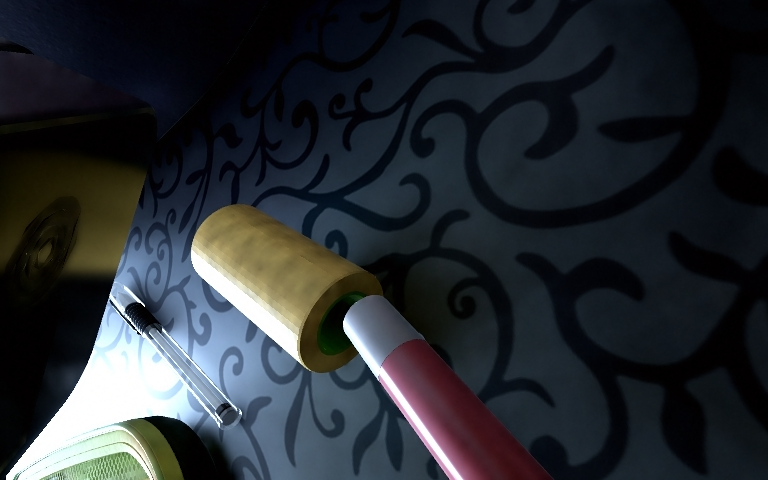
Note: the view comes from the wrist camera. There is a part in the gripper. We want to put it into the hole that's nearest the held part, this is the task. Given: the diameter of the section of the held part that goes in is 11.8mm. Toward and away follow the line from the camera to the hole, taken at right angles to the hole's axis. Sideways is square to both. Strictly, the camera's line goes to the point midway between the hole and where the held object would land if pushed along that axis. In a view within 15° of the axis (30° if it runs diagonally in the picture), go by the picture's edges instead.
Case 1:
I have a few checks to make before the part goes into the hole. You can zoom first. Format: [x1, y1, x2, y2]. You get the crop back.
[220, 80, 620, 480]
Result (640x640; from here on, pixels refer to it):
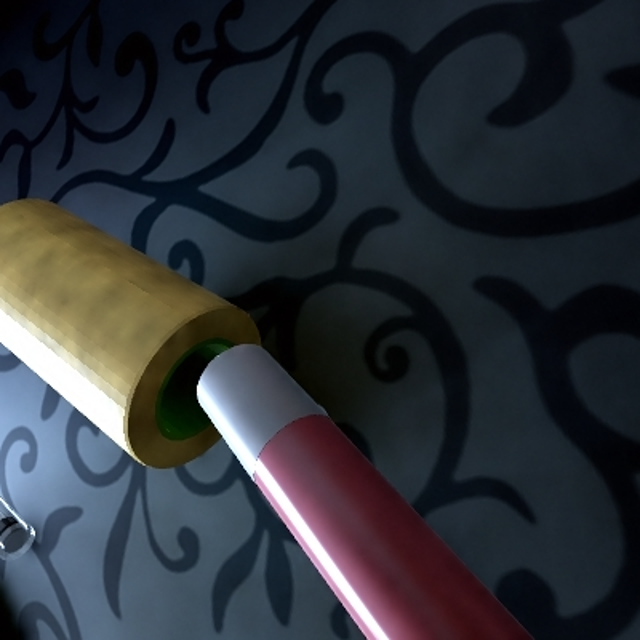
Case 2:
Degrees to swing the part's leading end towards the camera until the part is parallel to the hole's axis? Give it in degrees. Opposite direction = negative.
8
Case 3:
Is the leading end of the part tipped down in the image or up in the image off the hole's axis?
up
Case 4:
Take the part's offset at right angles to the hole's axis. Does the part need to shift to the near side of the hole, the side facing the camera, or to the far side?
far
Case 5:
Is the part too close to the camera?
Yes.
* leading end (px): x=231, y=375
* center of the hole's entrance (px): x=200, y=389
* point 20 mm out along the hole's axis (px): x=297, y=458
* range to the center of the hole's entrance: 10.7 cm
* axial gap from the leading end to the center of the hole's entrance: 10.4 mm
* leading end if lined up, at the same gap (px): x=247, y=423
